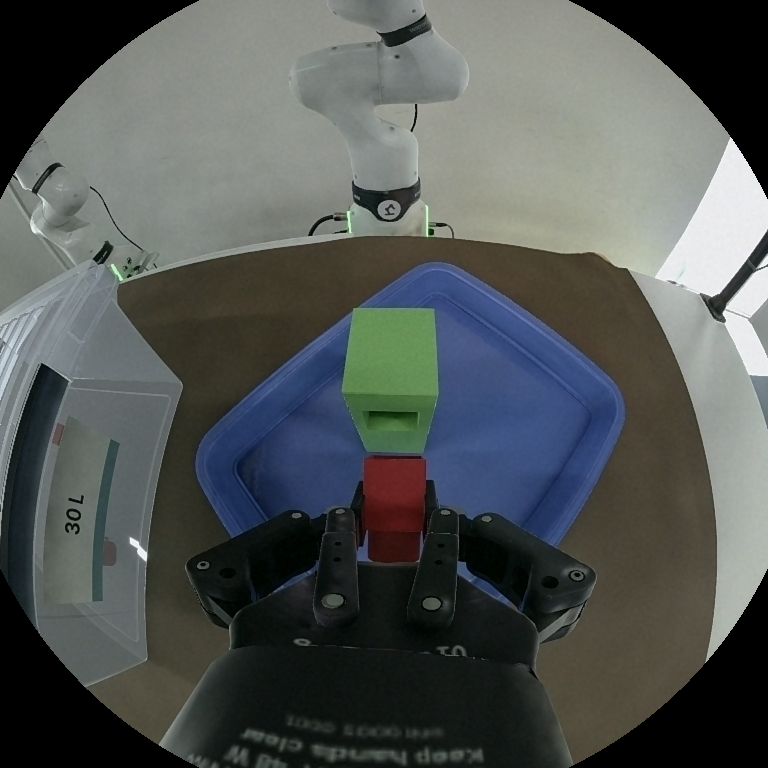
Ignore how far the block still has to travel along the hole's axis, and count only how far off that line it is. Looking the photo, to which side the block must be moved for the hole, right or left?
Left
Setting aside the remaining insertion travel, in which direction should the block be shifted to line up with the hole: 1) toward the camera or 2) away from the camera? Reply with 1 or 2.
2
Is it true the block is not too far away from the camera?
Yes
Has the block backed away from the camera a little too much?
No
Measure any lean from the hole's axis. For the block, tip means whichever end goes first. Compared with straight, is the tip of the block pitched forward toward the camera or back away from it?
The tip is pitched forward toward the camera.
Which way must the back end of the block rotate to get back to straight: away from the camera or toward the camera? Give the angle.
Toward the camera, 17°
